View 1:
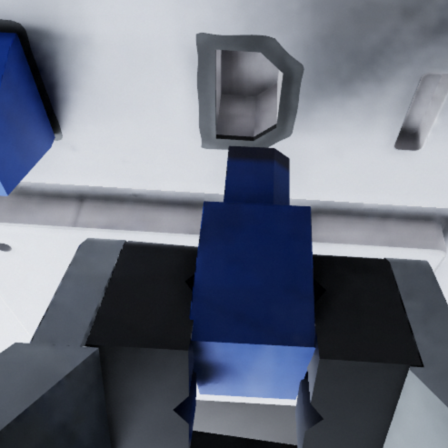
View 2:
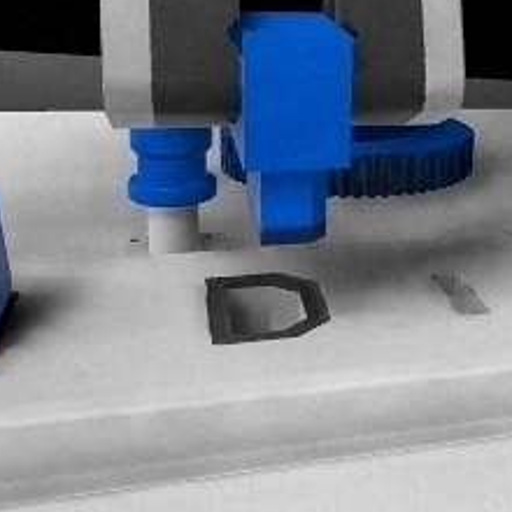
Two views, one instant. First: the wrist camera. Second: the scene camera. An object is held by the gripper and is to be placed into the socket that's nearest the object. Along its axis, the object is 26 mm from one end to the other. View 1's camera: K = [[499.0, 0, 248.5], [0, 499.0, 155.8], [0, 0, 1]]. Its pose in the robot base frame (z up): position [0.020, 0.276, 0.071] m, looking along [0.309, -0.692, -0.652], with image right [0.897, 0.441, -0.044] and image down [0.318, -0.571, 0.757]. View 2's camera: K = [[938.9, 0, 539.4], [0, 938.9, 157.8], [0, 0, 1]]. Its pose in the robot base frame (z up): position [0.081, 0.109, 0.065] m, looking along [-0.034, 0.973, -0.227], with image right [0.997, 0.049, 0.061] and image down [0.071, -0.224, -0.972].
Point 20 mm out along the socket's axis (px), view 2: [265, 162]
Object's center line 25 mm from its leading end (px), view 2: [286, 31]
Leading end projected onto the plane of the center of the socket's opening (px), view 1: [260, 119]
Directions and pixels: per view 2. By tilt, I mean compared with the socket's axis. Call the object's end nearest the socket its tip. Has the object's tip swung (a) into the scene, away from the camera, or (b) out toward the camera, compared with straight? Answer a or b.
a
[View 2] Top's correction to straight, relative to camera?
2° away from the camera.
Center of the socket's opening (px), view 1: [247, 100]
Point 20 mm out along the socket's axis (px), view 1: [240, 207]
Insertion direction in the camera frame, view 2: [-0.06, 0.97, 0.23]
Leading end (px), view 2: [286, 221]
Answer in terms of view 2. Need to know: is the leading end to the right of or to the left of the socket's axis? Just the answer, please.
Right
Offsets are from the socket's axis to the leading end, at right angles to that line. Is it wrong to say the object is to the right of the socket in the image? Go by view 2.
No
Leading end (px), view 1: [257, 183]
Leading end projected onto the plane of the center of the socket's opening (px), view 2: [286, 314]
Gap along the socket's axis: 12.9 mm
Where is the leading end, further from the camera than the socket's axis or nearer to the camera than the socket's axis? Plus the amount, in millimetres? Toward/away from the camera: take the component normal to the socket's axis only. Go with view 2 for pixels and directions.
Nearer, 3.7 mm
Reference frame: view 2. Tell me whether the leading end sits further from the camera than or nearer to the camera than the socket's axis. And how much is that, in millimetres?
Nearer, 3.7 mm
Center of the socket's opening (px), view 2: [266, 304]
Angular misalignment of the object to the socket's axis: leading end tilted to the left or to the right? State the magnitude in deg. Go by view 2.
0°
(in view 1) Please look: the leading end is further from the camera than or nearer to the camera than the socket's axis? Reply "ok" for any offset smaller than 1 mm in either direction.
Further
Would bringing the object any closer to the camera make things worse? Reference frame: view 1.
No
